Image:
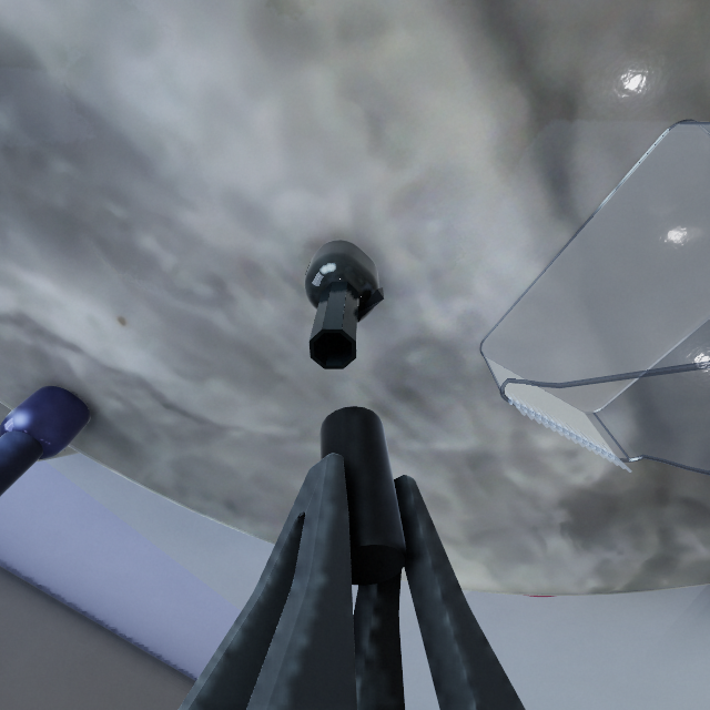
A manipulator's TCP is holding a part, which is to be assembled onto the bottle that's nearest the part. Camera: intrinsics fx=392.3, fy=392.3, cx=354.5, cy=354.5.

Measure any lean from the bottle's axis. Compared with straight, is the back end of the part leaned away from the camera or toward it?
Away from the camera
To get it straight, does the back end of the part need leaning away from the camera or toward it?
Toward the camera
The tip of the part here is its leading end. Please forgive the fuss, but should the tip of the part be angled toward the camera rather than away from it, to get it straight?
No
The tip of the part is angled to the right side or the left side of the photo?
It is angled to the left side.
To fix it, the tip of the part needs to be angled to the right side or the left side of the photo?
It needs to be angled to the right side.
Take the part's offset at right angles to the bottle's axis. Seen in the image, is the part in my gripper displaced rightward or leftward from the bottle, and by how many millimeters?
Rightward, 8.4 mm
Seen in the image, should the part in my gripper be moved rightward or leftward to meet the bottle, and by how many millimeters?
Leftward, 8.4 mm
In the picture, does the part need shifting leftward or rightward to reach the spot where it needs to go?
It needs shifting leftward.
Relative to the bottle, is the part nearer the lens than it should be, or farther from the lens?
Farther
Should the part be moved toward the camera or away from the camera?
toward the camera
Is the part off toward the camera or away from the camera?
away from the camera
